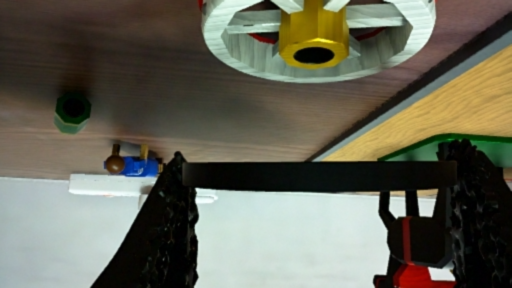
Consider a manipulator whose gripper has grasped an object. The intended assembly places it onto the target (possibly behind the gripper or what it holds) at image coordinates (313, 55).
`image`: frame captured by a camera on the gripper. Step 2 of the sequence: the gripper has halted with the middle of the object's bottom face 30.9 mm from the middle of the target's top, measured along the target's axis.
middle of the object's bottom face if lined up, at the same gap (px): (313, 160)
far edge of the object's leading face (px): (313, 161)
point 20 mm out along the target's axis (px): (313, 121)
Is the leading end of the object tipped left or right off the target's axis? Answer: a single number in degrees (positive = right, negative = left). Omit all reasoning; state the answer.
-1
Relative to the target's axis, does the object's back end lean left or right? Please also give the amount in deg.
1° right
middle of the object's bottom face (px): (313, 161)
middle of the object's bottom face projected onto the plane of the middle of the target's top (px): (313, 58)
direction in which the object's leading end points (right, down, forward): [-0.01, -1.00, 0.04]
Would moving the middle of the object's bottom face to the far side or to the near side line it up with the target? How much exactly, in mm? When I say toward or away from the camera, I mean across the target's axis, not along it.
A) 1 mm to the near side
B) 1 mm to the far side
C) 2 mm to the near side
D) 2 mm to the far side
C
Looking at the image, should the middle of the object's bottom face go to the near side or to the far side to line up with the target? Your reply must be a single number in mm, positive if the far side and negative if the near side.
-2
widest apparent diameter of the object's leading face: 273 px
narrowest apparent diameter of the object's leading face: 3 px
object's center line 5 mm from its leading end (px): (313, 179)
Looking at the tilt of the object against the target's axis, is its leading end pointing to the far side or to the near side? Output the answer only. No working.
near side
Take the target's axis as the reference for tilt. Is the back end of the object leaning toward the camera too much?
No
